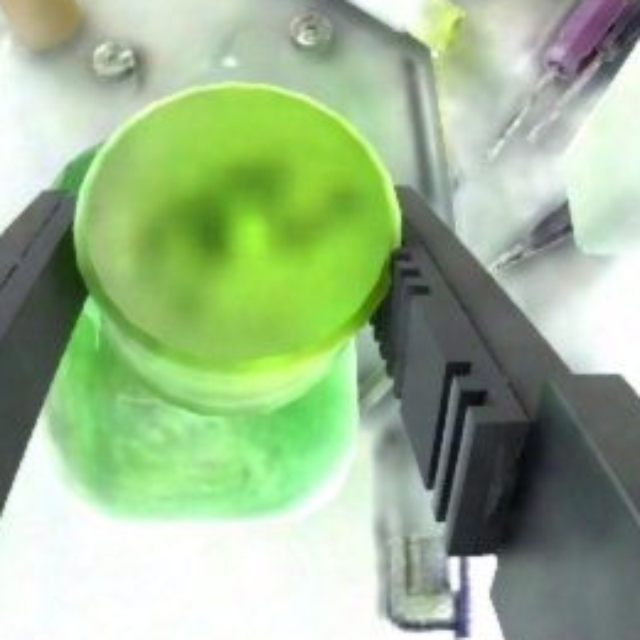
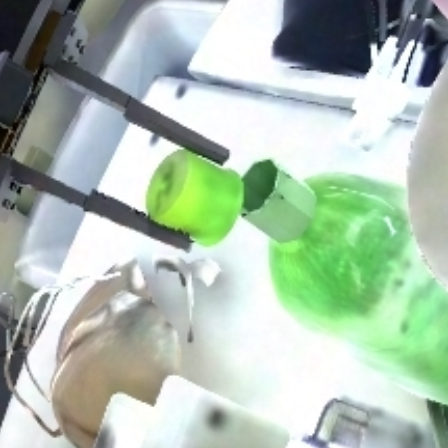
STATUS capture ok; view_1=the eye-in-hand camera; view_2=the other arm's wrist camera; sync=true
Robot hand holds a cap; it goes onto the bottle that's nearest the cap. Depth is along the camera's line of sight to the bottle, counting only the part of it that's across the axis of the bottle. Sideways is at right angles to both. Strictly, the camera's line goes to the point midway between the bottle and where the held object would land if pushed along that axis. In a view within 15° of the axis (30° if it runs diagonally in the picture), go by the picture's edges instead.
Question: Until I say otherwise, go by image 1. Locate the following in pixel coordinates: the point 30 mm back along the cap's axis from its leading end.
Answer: (221, 208)

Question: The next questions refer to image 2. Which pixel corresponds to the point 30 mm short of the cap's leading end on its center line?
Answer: (174, 183)

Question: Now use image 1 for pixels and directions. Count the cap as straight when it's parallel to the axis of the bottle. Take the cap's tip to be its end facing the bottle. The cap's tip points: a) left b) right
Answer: a

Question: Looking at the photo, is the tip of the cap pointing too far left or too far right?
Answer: It's pointing too far left.

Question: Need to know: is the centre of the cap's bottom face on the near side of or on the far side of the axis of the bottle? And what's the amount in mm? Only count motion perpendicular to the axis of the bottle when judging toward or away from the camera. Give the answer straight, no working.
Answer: near side, 20 mm

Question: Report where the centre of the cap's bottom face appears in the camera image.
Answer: (227, 290)

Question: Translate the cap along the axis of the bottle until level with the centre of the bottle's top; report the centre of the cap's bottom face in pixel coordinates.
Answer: (229, 297)

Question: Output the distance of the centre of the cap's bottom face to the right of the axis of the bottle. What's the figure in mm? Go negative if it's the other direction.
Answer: 9

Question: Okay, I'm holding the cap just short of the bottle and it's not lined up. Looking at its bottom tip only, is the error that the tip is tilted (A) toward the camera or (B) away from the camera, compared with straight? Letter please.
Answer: B

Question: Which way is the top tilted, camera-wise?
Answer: Toward the camera.

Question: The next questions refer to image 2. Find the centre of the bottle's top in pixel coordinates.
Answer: (256, 186)

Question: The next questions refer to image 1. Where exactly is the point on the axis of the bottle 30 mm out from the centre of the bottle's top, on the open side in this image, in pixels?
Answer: (75, 115)

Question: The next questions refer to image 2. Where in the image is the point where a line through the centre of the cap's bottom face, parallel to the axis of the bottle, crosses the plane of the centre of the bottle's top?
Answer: (223, 212)

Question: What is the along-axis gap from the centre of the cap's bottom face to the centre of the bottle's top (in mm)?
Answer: 4 mm

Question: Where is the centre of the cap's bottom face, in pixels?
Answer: (218, 208)

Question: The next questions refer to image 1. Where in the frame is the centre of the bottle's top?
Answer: (127, 212)

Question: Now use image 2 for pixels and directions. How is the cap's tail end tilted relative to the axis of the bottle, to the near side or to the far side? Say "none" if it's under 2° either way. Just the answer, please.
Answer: none
